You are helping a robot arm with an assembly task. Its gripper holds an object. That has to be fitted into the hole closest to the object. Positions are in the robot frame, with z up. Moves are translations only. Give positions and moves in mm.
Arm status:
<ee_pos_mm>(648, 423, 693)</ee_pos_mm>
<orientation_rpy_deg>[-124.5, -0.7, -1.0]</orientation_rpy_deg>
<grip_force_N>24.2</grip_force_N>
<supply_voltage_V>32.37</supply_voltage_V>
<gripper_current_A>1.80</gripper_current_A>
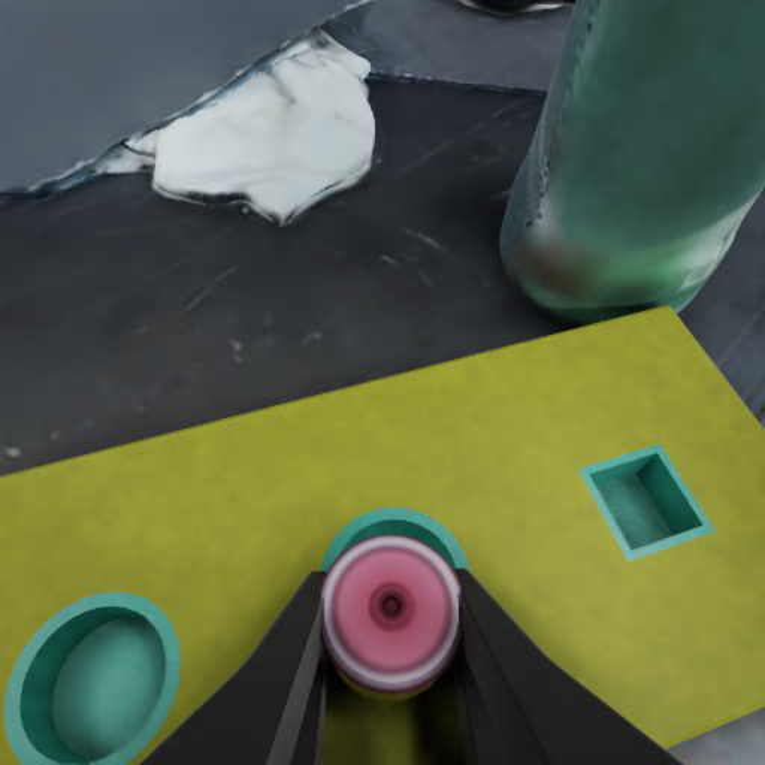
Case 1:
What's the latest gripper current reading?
1.80 A

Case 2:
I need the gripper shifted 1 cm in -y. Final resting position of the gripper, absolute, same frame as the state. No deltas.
(648, 413, 693)
